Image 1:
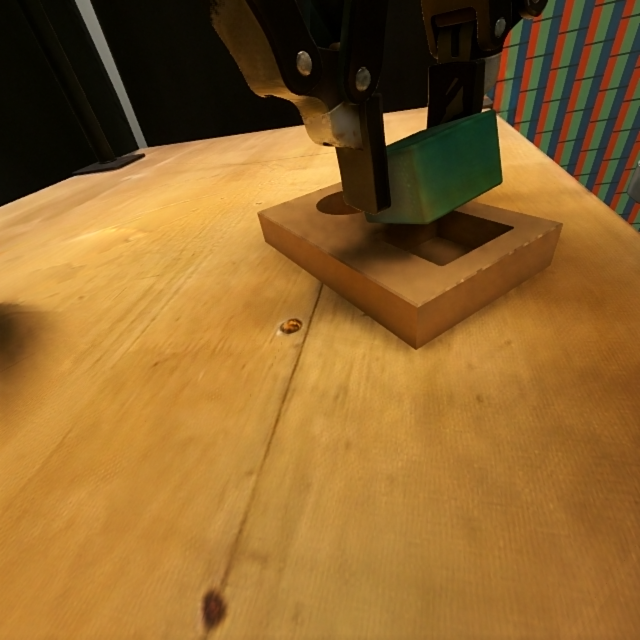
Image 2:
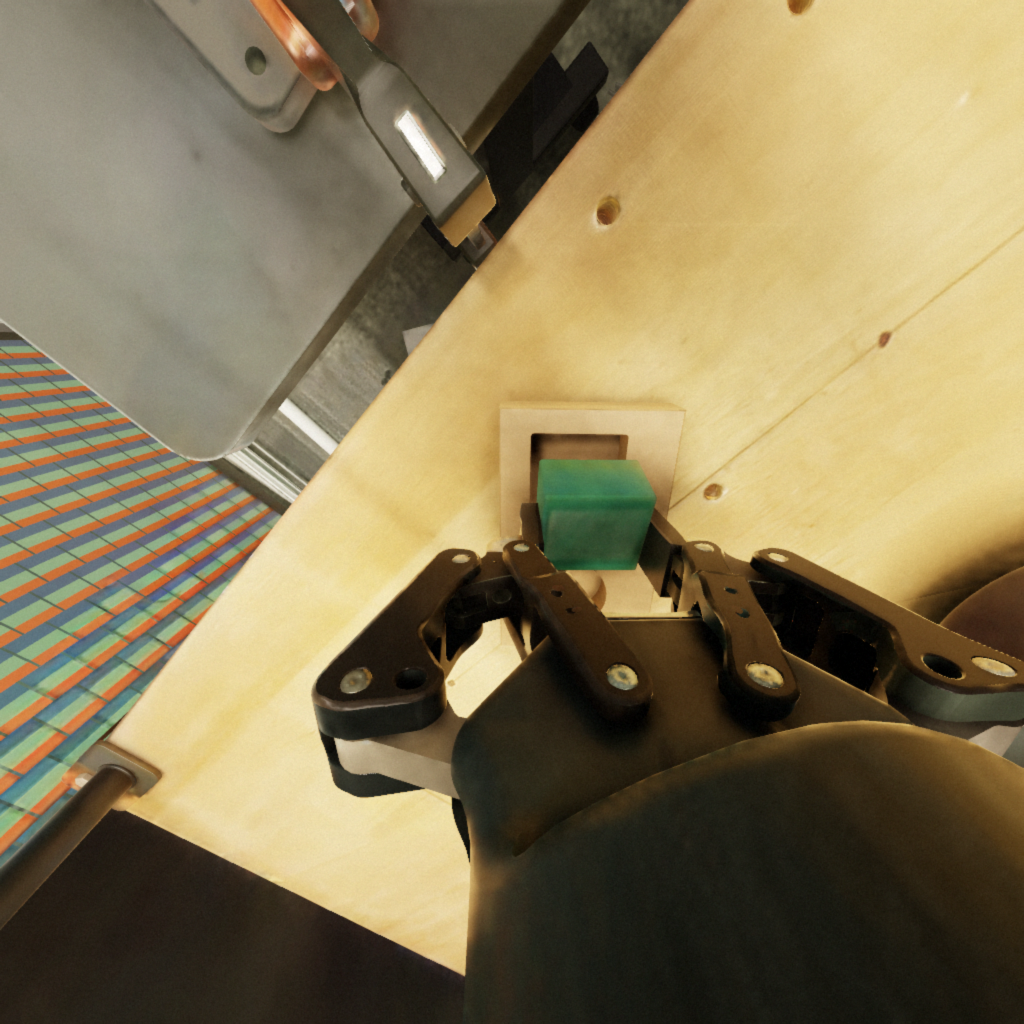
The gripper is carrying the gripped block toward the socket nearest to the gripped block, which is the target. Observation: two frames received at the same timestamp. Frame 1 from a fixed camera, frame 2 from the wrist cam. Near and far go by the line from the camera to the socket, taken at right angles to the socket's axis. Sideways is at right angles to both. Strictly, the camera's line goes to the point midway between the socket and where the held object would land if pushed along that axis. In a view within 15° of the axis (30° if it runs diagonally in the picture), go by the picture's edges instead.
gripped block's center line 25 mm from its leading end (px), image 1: (417, 139)
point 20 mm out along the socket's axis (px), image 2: (581, 493)
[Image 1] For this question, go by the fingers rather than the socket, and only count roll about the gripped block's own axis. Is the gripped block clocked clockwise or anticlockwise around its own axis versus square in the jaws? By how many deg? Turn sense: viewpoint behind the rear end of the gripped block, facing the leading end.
clockwise, 1°
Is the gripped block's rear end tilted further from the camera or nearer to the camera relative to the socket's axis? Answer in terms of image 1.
further
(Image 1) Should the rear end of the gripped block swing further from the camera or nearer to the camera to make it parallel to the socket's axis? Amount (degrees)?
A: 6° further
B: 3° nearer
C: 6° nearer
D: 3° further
C
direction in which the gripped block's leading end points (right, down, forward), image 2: [-0.02, -0.62, 0.79]
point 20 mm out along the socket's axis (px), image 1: (443, 183)
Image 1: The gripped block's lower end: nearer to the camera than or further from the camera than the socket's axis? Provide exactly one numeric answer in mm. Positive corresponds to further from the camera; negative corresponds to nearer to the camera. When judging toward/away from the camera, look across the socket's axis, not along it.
1.6
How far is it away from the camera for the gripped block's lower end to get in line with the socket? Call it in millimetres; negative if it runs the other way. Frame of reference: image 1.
-1.6
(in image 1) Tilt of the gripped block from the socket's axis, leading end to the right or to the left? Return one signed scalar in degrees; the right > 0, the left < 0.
13
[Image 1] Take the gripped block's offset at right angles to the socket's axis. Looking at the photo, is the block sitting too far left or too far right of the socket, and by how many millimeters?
Too far left, 4.6 mm
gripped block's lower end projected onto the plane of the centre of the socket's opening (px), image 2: (579, 487)
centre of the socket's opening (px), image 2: (576, 477)
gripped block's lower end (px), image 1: (430, 205)
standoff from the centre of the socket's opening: 11.1 mm
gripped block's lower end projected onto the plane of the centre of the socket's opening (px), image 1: (428, 230)
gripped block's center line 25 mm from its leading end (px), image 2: (593, 535)
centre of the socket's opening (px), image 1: (440, 231)
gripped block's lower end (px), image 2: (582, 496)
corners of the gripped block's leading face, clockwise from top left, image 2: (539, 457), (638, 458), (620, 529), (533, 529)
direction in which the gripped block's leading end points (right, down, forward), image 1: [0.34, 0.83, 0.45]
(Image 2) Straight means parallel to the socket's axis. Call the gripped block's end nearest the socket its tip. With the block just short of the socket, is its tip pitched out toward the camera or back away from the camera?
Out toward the camera
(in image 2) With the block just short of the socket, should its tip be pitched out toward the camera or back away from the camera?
Back away from the camera
